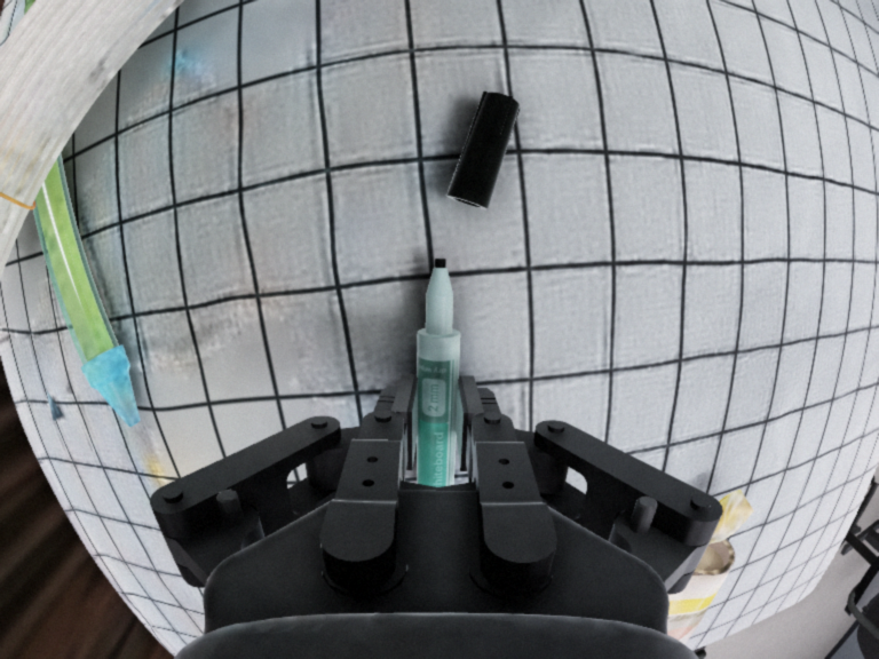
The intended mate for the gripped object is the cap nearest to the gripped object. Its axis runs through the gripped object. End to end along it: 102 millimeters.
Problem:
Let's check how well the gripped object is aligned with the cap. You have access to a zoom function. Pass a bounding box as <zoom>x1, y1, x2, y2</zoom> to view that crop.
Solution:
<zoom>350, 180, 550, 380</zoom>
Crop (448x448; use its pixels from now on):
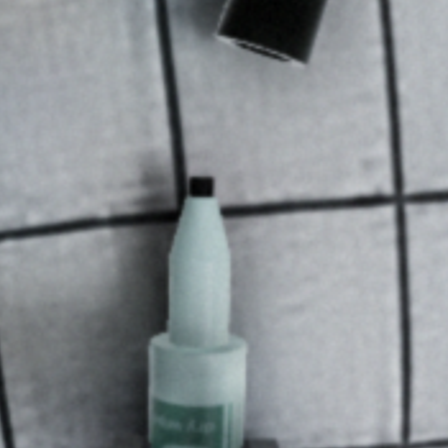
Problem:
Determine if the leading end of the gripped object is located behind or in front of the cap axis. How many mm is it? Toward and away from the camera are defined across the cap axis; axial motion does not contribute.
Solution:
Can't tell exactly from this view: somewhere between 16.0 mm in front and 4.0 mm behind. A closer look or another angle would help.
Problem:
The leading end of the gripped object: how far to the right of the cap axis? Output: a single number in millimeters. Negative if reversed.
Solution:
-2.7
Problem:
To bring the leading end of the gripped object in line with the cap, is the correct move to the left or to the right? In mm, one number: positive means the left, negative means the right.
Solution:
-2.7
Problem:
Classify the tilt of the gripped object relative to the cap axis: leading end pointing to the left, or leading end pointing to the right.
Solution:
left
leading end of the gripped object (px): (201, 177)
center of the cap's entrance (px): (261, 51)
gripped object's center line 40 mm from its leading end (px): (196, 413)
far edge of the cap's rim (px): (260, 54)
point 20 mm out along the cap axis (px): (222, 169)
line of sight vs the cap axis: 85°
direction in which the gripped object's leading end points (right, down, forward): [0.02, -0.97, -0.23]
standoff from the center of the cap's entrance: 22.3 mm
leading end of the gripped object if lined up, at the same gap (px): (217, 182)
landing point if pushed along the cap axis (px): (245, 46)
